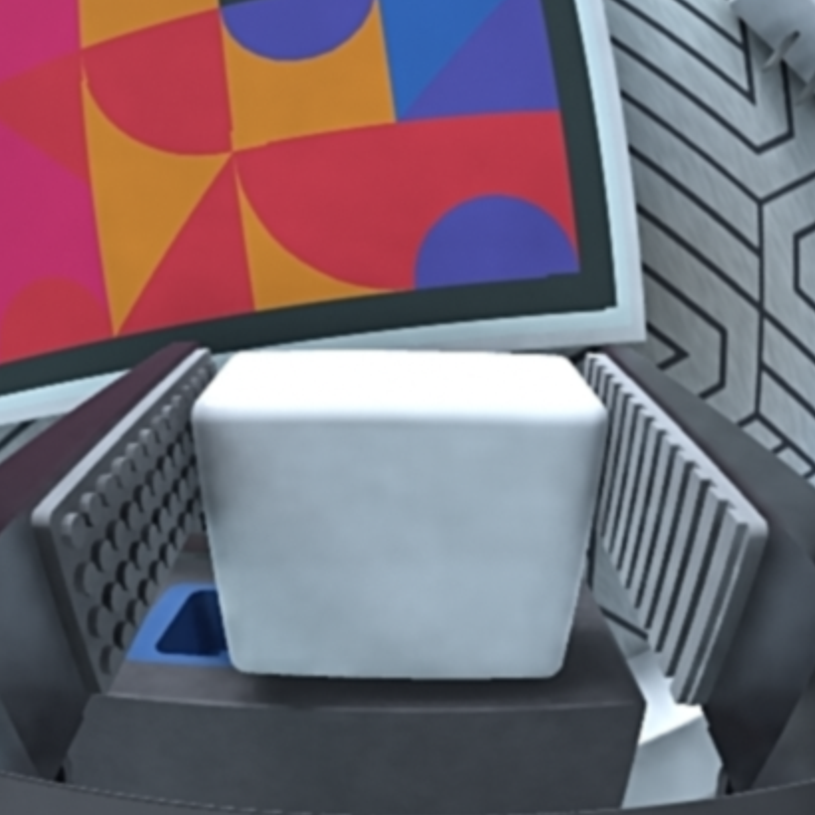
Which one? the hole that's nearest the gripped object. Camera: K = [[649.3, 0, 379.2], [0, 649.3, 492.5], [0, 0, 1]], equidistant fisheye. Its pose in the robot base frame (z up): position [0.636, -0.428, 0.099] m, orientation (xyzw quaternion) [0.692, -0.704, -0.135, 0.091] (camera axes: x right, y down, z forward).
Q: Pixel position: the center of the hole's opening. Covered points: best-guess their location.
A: (307, 623)

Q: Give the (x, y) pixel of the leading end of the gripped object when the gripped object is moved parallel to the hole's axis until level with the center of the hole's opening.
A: (397, 662)

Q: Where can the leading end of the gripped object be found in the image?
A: (396, 635)

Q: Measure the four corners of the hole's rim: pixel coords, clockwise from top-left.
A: (193, 589), (448, 592), (454, 661), (150, 652)

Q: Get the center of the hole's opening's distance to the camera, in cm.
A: 13.9 cm

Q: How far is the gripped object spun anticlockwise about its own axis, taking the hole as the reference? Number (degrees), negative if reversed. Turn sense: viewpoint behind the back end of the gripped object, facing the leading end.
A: 1

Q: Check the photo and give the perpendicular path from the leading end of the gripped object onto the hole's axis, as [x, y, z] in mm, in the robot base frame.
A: [0.0, 19.6, -14.9]

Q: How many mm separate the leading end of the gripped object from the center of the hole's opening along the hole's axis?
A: 6.1 mm

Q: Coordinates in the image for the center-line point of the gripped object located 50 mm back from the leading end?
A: (400, 374)

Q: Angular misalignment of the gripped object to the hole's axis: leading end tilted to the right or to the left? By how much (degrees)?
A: Left, 1°

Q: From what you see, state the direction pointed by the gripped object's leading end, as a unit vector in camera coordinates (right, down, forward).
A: [0.00, 0.88, 0.48]

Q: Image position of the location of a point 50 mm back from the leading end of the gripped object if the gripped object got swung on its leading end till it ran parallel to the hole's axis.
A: (391, 361)

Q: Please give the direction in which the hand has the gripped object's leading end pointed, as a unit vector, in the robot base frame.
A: [-0.98, 0.03, -0.18]

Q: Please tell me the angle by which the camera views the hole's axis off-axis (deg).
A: 61°

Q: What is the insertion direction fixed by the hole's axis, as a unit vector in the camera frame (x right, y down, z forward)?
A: [0.03, 0.95, 0.31]

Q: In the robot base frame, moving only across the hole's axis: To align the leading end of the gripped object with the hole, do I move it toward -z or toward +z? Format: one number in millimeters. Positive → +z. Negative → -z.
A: -14.9

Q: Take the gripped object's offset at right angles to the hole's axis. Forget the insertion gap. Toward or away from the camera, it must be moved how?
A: Away from the camera

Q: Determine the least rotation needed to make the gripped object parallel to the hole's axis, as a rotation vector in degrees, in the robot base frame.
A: [0, 10, 2]

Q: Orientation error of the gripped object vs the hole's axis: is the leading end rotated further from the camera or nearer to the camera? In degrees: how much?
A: Further, 11°

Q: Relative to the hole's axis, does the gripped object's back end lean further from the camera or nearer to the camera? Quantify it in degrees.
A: Nearer, 11°

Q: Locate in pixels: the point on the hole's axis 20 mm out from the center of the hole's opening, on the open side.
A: (300, 536)
